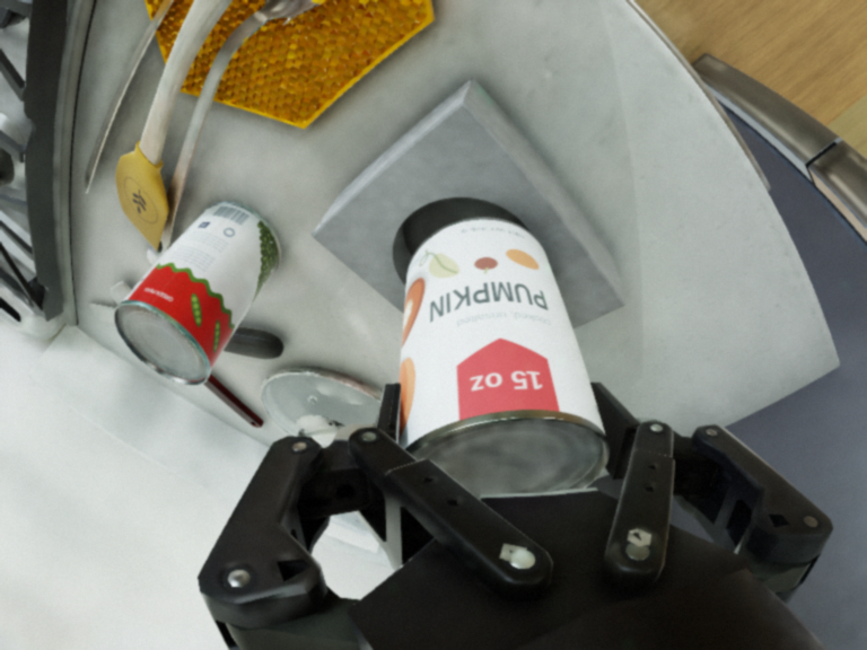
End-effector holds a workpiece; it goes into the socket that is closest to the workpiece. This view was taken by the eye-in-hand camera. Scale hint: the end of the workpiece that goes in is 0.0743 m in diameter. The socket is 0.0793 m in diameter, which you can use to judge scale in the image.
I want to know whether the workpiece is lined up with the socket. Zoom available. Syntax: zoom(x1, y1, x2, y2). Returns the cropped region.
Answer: zoom(300, 110, 720, 530)
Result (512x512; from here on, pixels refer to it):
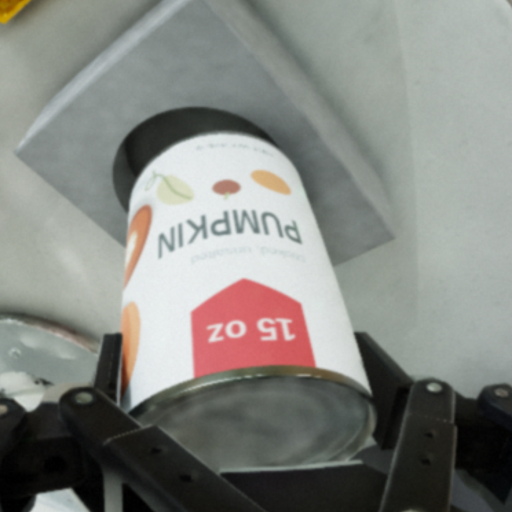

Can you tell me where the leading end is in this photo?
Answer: (216, 205)

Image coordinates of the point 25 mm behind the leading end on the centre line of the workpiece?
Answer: (222, 244)

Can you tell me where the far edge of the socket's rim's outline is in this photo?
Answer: (190, 249)

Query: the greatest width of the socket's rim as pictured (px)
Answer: 178

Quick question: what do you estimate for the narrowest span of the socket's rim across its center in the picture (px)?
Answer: 142

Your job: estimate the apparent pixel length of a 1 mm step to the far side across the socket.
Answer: 1.8

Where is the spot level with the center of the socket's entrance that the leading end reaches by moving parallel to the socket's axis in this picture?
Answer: (218, 190)

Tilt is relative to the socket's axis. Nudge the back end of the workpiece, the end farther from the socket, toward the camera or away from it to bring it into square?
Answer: Away from it

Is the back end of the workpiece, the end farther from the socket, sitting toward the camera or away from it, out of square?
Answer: Toward the camera

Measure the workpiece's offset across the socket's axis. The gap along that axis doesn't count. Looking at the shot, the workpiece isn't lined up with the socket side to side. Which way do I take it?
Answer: Left

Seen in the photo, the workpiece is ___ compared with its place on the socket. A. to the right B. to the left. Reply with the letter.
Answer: A

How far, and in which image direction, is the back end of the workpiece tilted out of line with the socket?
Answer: 10° to the right

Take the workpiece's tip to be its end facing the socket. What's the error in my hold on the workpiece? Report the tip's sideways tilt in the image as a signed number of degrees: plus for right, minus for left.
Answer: -10°
